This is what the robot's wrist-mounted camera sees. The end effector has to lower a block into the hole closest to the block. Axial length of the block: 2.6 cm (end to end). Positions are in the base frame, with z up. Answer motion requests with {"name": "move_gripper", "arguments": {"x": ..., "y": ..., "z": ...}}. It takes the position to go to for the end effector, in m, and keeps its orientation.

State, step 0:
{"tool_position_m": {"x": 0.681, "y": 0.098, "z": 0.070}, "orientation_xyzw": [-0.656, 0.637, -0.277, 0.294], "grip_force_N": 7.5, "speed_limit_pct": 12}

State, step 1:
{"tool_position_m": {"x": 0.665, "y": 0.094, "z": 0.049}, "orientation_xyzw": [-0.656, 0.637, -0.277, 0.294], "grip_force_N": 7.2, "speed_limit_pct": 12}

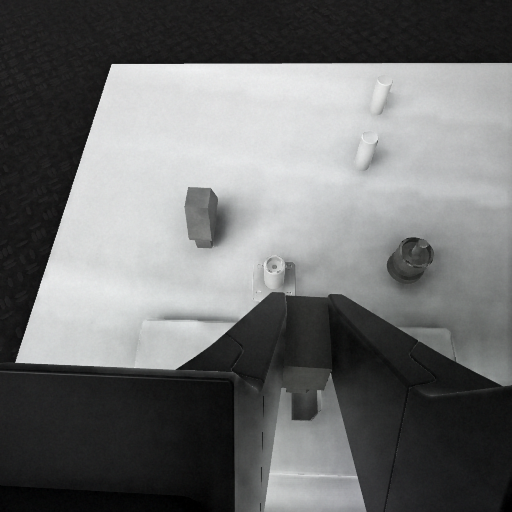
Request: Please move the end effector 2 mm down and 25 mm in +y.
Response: {"name": "move_gripper", "arguments": {"x": 0.665, "y": 0.119, "z": 0.047}}
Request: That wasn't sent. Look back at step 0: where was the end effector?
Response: {"x": 0.681, "y": 0.098, "z": 0.070}
